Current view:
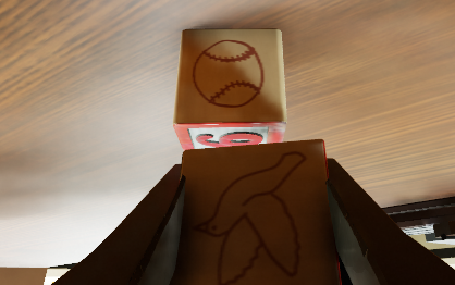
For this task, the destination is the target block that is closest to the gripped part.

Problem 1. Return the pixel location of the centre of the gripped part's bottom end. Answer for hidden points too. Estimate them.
(261, 167)
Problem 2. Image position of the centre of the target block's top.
(231, 141)
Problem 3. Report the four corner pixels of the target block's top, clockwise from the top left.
(170, 124), (288, 122), (280, 154), (184, 157)
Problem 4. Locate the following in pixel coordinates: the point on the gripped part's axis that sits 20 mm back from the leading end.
(263, 261)
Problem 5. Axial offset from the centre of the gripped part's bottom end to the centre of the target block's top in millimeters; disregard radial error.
11.4 mm
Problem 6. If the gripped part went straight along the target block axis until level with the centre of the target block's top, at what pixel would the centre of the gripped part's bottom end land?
(260, 121)
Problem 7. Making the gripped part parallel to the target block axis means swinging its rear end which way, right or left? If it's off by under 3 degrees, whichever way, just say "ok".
ok
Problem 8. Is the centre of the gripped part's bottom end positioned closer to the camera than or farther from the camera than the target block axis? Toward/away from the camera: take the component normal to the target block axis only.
Closer
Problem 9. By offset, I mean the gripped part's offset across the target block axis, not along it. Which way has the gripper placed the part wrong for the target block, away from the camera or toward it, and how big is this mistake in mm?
Toward the camera, 15.8 mm.
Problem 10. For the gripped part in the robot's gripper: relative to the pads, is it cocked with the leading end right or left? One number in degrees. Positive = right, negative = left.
1
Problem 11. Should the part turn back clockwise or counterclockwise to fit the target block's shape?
clockwise
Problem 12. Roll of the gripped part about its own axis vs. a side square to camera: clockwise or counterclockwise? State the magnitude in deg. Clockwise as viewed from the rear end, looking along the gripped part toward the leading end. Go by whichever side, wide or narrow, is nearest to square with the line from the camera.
Counterclockwise, 8 degrees
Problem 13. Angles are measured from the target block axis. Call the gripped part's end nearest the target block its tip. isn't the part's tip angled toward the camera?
no
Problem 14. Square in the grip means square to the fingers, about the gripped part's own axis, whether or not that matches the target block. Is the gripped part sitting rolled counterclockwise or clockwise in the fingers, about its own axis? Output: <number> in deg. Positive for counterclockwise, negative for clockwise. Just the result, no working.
8
